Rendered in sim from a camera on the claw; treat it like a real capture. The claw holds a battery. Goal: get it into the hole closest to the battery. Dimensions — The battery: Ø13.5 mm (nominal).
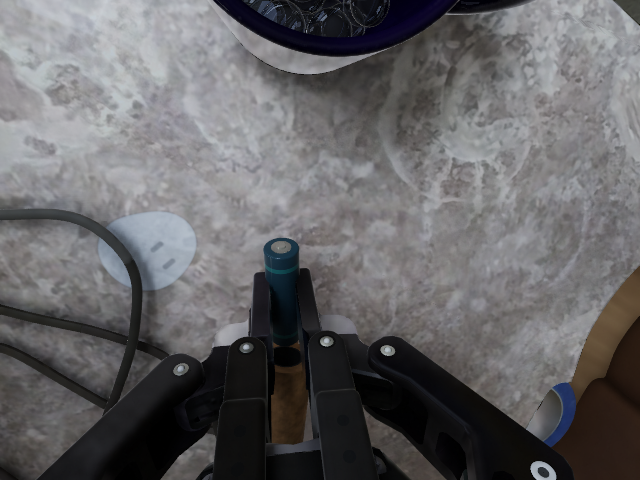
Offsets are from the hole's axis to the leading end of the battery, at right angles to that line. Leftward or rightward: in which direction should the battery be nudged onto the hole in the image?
Rightward
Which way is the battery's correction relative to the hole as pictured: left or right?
Right
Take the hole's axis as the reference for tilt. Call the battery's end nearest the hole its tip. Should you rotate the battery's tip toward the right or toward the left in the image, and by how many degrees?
Toward the left, 6°
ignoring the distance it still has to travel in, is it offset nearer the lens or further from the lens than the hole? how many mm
further from the lens, 4 mm
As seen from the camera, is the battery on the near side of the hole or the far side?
far
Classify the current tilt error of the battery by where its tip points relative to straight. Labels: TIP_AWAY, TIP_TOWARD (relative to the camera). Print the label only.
TIP_AWAY
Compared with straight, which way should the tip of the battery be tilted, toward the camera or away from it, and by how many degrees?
Toward the camera, 18°
